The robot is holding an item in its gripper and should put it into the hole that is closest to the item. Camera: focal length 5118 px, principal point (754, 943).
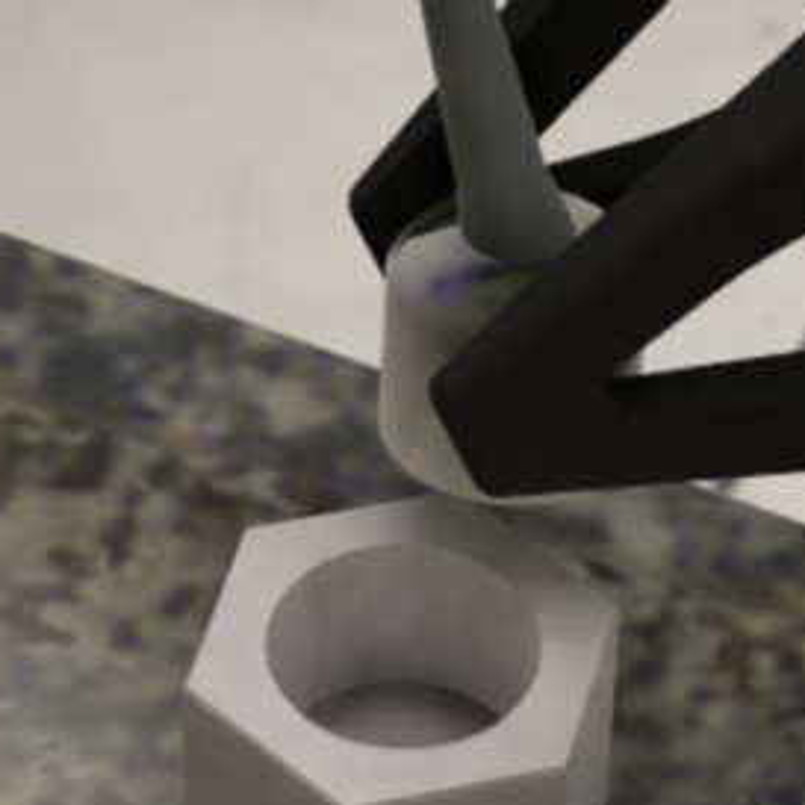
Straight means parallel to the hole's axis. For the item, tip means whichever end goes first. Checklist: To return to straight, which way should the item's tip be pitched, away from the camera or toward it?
The tip should be pitched 9° away from the camera.
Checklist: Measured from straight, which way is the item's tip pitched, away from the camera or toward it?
The tip is pitched 9° toward the camera.
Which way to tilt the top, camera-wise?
Toward the camera.
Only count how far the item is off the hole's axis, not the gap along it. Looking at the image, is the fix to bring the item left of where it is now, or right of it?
The fix is to bring it left.
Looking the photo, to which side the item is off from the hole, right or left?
Right
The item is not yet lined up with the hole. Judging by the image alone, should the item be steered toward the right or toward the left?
Toward the left
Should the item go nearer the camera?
Yes
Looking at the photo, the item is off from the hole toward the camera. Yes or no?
No
